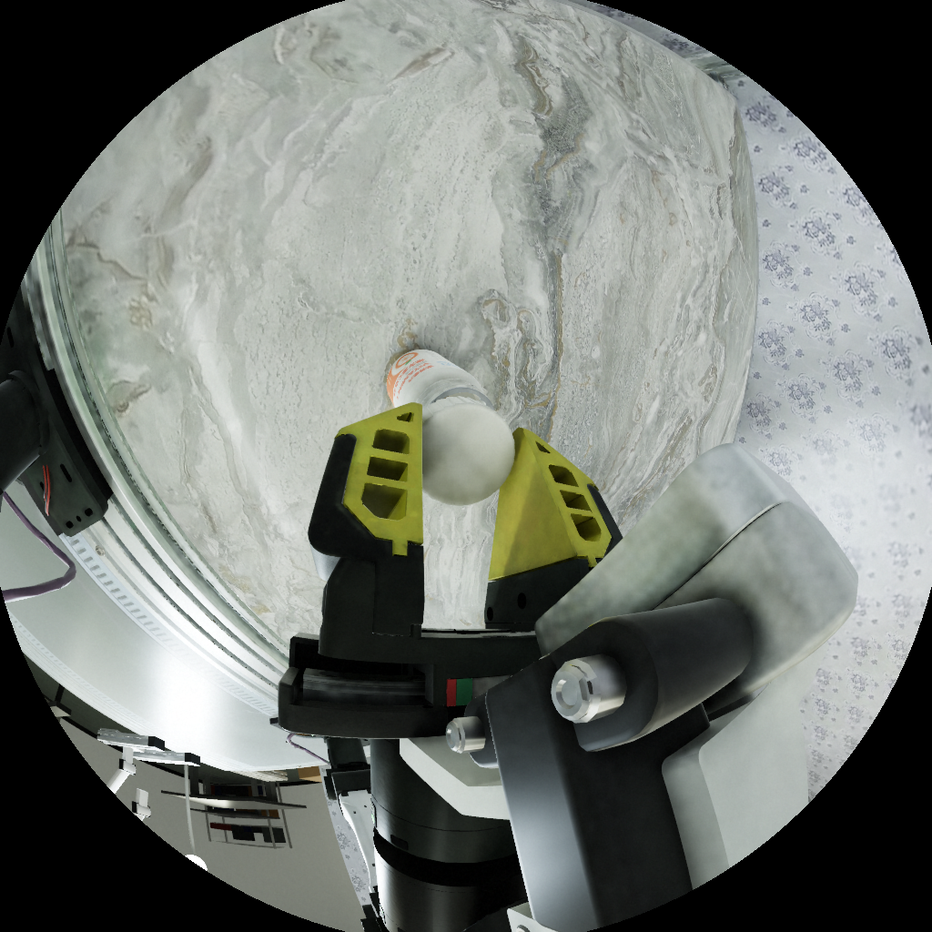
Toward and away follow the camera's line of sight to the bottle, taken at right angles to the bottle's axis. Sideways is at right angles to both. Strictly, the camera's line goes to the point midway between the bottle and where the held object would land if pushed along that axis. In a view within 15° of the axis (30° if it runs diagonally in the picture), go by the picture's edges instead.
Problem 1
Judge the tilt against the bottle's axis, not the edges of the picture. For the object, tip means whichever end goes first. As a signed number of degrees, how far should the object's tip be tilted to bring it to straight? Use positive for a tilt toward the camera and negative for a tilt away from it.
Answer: +11°
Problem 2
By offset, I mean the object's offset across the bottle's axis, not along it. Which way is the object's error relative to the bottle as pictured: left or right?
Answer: Left
